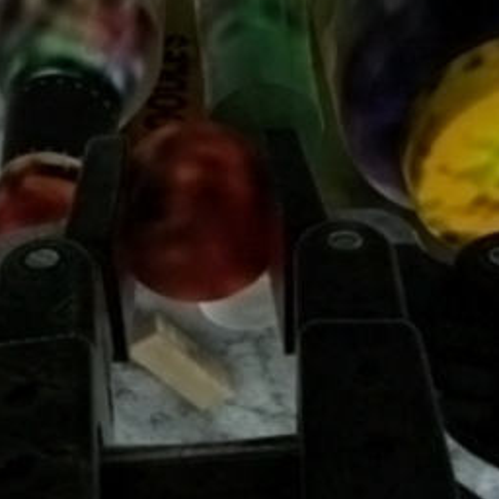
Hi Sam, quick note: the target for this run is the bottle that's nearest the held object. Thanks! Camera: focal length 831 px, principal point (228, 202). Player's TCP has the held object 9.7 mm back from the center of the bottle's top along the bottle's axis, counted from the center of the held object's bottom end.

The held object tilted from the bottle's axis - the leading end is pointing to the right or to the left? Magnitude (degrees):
1.1° left
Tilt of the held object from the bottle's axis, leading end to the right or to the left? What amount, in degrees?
1.1° left
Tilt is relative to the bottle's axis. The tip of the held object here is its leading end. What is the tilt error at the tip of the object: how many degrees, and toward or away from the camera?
5.0° away from the camera
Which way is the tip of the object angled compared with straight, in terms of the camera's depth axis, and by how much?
Away from the camera, 5.0°
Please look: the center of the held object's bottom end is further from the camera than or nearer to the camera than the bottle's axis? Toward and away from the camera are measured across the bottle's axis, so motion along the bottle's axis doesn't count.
further
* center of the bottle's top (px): (264, 133)
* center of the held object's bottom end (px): (194, 180)
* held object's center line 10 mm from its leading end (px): (196, 216)
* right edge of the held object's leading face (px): (266, 175)
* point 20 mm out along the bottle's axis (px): (273, 207)
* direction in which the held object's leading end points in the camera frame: [-0.05, -0.60, 0.80]
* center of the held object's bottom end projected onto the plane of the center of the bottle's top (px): (194, 145)
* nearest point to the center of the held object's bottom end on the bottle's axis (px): (268, 167)
